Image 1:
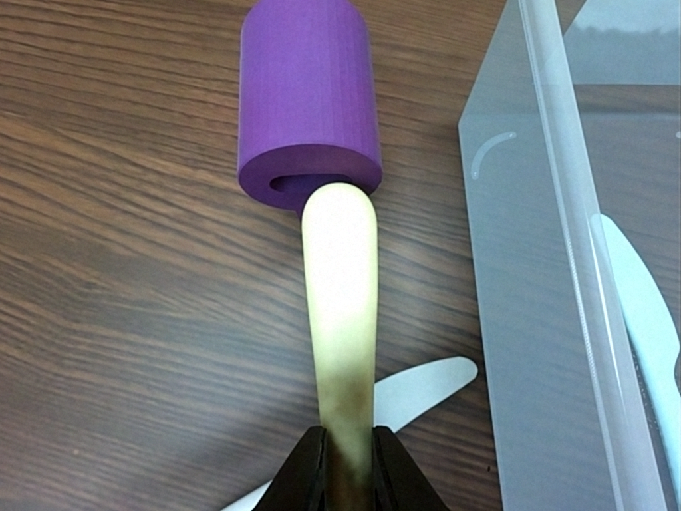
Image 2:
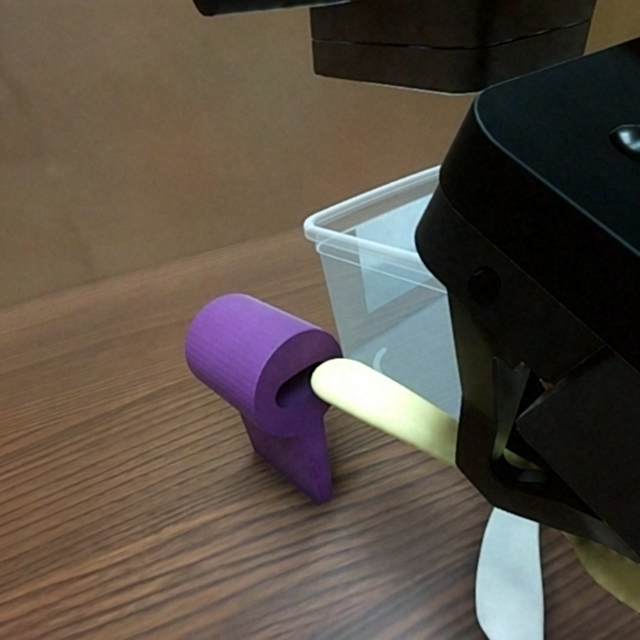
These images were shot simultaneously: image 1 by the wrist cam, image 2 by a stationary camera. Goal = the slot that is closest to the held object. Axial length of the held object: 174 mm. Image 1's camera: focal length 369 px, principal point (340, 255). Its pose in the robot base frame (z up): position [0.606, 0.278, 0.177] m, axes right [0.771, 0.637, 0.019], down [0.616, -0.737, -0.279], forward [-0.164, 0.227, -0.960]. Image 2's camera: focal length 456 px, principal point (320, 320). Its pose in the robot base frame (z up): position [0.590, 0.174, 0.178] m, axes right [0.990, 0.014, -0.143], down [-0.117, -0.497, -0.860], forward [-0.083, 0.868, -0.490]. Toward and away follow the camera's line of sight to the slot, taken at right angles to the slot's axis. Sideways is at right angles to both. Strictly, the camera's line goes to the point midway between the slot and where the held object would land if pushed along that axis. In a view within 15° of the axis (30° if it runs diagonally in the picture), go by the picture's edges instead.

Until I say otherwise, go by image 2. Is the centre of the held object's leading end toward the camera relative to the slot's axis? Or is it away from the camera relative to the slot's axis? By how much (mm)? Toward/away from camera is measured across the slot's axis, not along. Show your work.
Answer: Image 2: leading end at (321, 369), slot at (302, 384)
Image 1: leading end at (337, 184), slot at (311, 183)
Let g be the gap along the axis, d the offset away from image 2's camera, and s the offset downward in image 2
s ≈ -8.7 mm
In image 2 it looks 3.2 mm out along the axis: 0.74 g + 0.67 d + 0.02 s = 3.2
In image 1 it looks 8.1 mm across the axis (right is positive): 0.64 d - 0.76 s = 8.1
Solving: g = 2.5 mm, d = 2.3 mm
=> away, 2.3 mm
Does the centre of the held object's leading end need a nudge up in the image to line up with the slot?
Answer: no
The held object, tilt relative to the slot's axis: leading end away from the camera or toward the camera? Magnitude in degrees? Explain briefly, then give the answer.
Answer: Leading end at (321, 369)
50 mm back along its center line: (424, 425)
If it were straight, that would be at (425, 426)
The difference has a component of 1.2 px toward the camera
At about 1.5 px/mm, that's 1.2 / 1.5 = 0.8 mm
Its rear end leans asin(0.8 / 50) = 1° that way, so its leading end points away from the camera
=> away, 1 degree
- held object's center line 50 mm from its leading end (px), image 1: (345, 350)
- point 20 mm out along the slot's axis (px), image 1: (313, 242)
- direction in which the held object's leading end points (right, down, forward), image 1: [-0.05, -0.96, 0.29]
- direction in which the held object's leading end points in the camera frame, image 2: [-0.65, -0.28, 0.71]
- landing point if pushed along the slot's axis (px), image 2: (316, 367)
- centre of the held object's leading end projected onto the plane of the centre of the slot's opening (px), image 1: (337, 177)
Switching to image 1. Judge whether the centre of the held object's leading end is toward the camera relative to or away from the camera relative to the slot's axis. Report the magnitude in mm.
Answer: toward, 3.5 mm
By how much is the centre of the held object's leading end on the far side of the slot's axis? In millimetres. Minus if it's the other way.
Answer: -3.5
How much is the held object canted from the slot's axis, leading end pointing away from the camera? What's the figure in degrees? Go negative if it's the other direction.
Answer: 1
